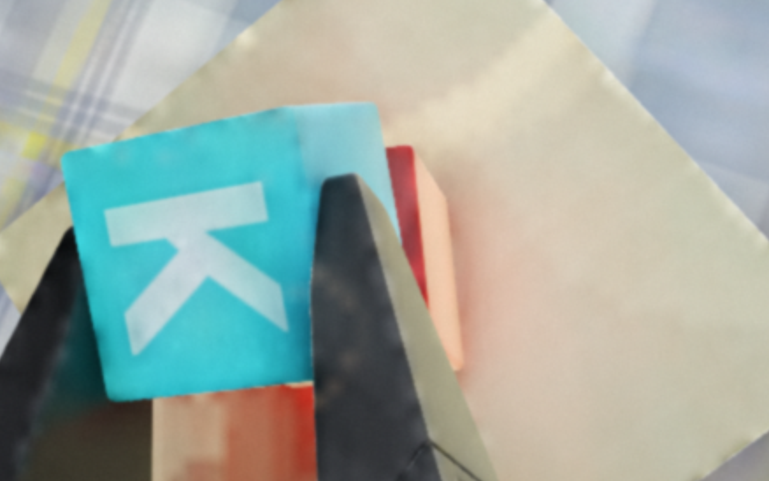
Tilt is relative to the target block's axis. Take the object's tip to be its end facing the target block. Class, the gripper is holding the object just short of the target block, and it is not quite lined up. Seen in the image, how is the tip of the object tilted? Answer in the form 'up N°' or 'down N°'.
up 20°
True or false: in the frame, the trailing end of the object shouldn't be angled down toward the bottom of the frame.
True
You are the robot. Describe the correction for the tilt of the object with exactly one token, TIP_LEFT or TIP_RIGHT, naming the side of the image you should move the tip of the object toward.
TIP_LEFT
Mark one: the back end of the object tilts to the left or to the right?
left
